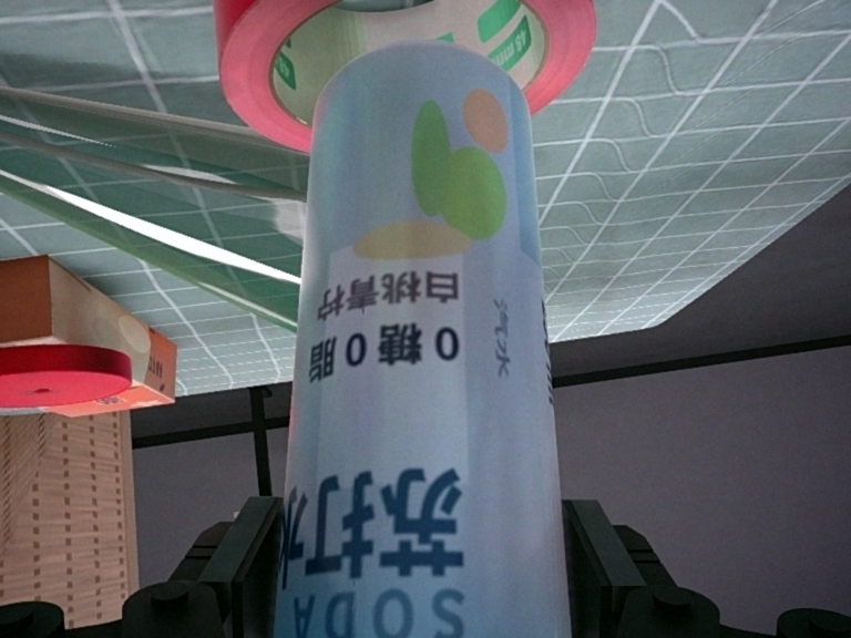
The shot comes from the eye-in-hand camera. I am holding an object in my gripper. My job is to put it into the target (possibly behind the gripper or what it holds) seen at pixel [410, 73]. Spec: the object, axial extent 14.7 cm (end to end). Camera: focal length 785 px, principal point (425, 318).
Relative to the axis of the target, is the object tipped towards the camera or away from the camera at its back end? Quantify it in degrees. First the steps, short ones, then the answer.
If it were straight, the object would be seen about 61° from end-on
It's seen about 48° from end-on
Its back end leans 61 - 48 = 13° towards the camera, so its leading end points away from the camera
=> Towards, 13°
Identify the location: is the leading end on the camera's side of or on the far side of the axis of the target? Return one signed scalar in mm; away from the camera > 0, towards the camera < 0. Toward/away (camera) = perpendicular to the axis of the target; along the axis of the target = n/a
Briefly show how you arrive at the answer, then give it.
Leading end at (422, 103), target at (410, 73)
Gap along the axis ≈ 19.9 mm
Pushed straight in, it lands at (410, 32)
Its miss has a component of 40.8 px towards the camera
Scale that way ≈ 2.19 px/mm
Offset = 40.8 / 2.19 = 18.6 mm
=> -18.6
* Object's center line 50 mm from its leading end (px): (422, 283)
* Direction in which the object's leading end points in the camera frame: [0.00, -0.90, 0.44]
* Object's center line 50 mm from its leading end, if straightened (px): (453, 299)
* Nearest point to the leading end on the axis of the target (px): (420, 139)
